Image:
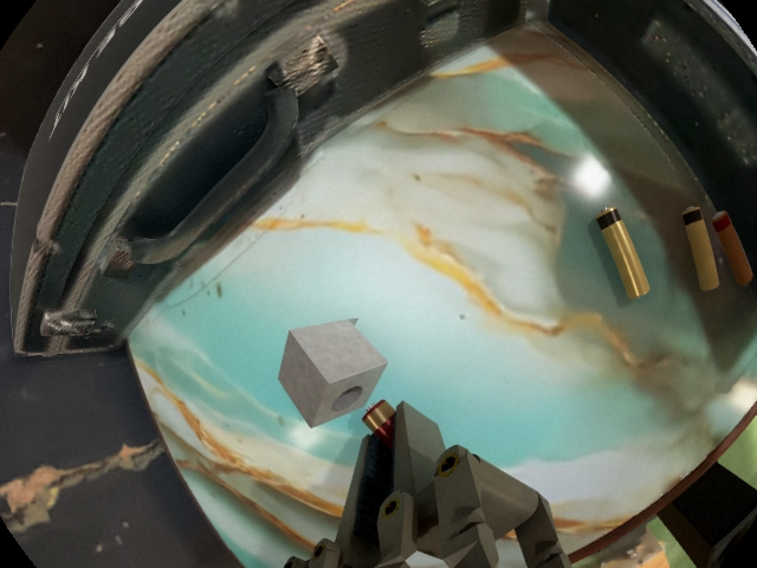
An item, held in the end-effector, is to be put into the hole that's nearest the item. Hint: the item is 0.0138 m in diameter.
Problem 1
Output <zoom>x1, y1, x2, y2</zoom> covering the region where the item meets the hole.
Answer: <zoom>290, 320, 410, 440</zoom>
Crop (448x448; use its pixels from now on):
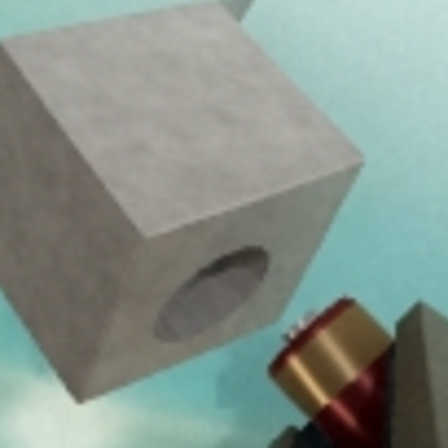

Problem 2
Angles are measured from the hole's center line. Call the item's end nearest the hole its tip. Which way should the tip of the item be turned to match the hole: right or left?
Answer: Right

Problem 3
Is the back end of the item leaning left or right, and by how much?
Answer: Right, 3.4°

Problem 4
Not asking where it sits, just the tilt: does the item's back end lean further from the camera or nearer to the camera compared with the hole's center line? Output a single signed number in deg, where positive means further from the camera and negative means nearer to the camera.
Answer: +12.9
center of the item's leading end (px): [297, 323]
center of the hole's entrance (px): [213, 296]
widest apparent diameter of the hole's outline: 140 px
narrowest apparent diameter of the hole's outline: 54 px
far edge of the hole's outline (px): [230, 315]
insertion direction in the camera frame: [-0.62, -0.55, 0.56]
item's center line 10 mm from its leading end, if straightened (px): [351, 384]
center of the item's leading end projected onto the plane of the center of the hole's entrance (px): [248, 265]
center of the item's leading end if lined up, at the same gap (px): [261, 354]
